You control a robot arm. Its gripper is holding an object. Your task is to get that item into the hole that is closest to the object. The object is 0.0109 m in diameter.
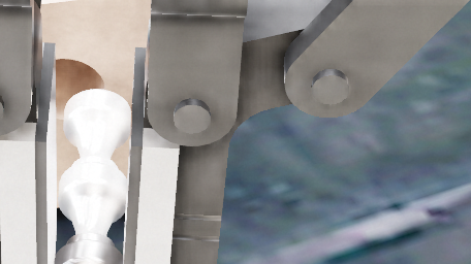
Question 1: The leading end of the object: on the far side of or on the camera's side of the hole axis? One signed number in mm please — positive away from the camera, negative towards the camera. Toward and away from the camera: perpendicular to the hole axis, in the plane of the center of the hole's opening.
-7

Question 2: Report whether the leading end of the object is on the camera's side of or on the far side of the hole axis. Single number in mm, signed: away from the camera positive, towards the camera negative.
-7

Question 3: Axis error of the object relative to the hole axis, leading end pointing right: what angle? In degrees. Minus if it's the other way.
-1.3

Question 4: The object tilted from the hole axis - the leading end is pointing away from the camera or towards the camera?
towards

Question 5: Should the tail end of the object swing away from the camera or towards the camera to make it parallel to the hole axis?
towards
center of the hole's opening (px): (65, 89)
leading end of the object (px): (97, 111)
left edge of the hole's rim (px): (25, 85)
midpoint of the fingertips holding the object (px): (88, 246)
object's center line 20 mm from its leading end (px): (93, 201)
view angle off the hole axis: 40.3°
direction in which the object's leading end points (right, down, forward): [-0.01, -0.75, 0.66]
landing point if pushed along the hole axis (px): (102, 61)
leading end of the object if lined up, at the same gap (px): (60, 139)
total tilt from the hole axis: 4.9°
